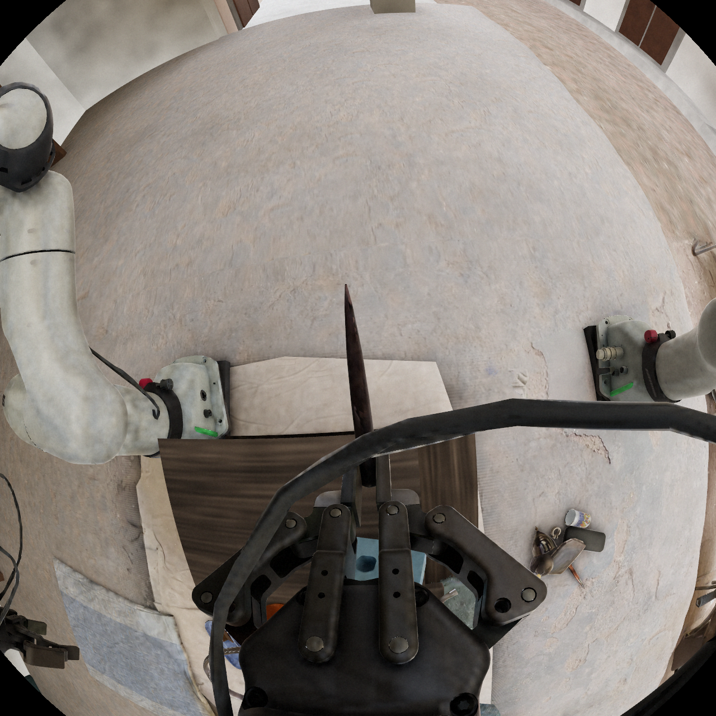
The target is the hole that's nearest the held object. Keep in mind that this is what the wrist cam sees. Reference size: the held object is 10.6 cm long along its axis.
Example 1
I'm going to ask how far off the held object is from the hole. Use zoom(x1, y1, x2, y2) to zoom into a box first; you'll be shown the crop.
zoom(290, 380, 550, 640)
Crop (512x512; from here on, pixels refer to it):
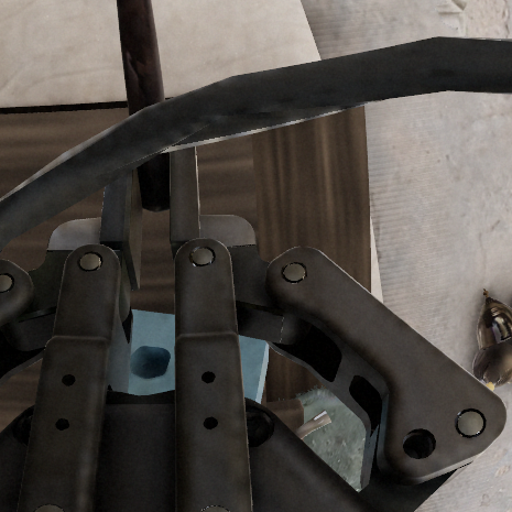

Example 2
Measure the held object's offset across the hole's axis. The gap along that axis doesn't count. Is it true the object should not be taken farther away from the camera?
No

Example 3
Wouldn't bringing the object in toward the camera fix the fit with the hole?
No

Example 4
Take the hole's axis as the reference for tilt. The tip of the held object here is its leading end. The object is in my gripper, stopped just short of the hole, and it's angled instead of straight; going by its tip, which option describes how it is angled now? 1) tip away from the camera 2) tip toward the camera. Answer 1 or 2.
1

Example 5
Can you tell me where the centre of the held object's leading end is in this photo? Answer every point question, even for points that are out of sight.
(158, 197)

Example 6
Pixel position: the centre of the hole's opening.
(149, 361)

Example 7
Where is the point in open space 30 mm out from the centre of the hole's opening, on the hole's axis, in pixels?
(140, 309)

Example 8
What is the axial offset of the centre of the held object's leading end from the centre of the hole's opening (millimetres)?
78.2 mm

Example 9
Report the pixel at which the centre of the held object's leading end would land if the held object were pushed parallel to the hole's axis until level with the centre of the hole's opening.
(178, 361)

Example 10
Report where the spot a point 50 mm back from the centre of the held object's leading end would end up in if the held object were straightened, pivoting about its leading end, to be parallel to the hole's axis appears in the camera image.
(139, 35)

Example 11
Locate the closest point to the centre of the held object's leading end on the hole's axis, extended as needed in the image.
(122, 198)
